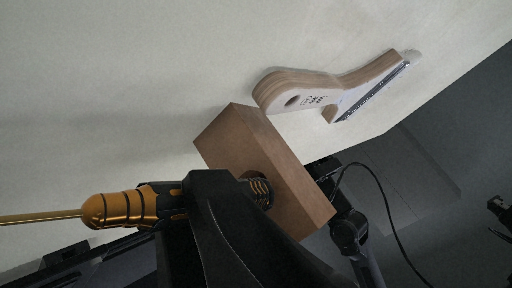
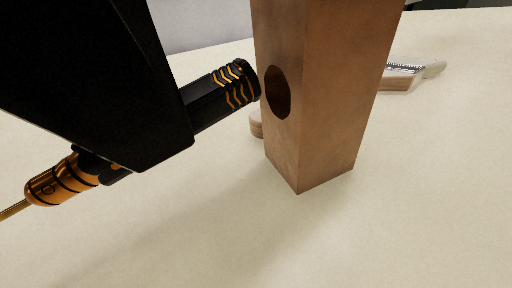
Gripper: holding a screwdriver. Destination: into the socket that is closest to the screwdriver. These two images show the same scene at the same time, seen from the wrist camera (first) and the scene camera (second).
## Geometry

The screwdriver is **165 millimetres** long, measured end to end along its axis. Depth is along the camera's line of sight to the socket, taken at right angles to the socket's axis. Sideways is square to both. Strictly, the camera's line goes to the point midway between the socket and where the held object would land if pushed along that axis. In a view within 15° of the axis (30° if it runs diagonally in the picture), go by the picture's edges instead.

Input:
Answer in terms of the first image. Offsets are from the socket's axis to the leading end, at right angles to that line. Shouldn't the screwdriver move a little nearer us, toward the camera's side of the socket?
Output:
No
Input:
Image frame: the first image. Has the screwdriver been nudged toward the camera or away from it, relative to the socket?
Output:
Toward it
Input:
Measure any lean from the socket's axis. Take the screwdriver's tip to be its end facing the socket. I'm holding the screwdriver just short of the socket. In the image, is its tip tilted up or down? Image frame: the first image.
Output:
Down
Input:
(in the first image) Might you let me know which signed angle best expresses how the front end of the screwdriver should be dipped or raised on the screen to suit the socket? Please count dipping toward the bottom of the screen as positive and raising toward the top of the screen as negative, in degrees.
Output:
-9°
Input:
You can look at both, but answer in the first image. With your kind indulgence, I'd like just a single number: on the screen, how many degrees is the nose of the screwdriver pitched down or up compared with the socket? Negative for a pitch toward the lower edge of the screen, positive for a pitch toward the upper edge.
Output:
-9°
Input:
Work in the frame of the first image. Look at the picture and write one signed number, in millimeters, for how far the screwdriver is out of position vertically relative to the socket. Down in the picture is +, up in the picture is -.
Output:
+4 mm
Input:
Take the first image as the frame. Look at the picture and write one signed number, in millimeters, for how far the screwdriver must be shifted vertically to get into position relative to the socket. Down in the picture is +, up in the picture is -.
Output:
-4 mm
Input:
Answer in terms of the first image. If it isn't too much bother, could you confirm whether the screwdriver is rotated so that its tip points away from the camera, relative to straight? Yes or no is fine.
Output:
No
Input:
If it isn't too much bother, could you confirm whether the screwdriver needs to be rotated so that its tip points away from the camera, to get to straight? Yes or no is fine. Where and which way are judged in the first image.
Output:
Yes
